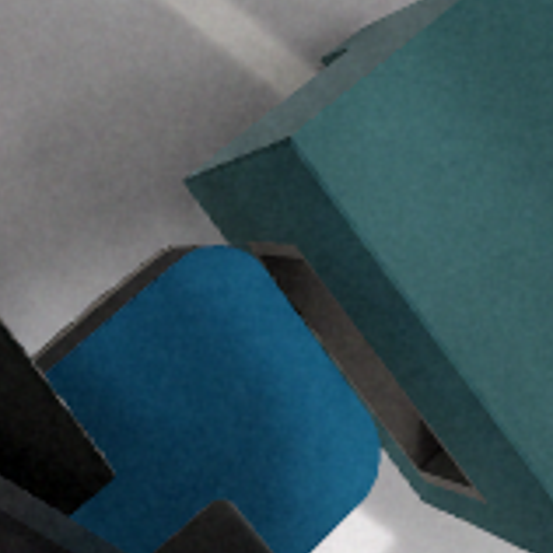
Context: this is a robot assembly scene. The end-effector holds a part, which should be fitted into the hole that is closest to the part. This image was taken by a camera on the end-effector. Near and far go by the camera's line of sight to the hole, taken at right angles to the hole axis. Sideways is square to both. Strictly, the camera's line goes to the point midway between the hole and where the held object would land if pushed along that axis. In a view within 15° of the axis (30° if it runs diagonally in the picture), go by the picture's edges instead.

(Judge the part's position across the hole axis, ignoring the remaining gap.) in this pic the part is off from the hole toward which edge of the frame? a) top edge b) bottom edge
a
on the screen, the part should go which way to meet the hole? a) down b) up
a
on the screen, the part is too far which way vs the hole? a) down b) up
b
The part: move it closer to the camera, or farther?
Farther
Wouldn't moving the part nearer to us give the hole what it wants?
No
